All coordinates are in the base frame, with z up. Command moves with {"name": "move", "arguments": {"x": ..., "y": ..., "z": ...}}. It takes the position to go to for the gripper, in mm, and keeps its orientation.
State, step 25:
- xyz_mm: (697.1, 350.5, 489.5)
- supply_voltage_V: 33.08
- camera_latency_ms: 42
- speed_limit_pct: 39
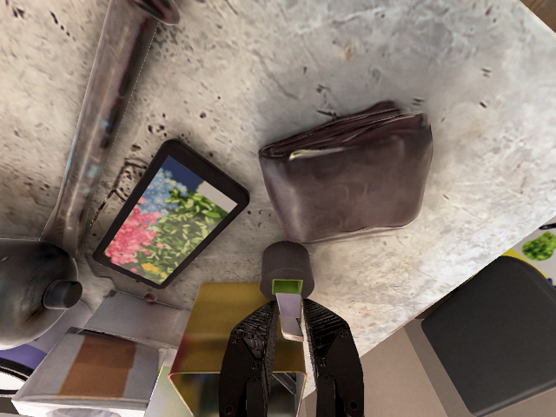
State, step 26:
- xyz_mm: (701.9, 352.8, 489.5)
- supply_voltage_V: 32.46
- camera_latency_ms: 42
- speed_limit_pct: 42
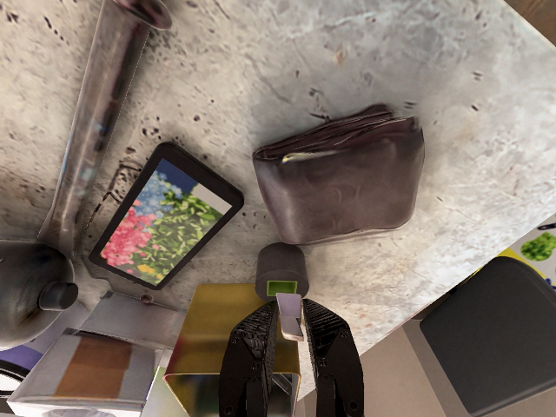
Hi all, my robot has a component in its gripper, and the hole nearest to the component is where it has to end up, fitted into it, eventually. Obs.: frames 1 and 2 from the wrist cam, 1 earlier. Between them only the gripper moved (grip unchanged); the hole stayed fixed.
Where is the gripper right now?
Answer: (701.9, 352.8, 489.5)
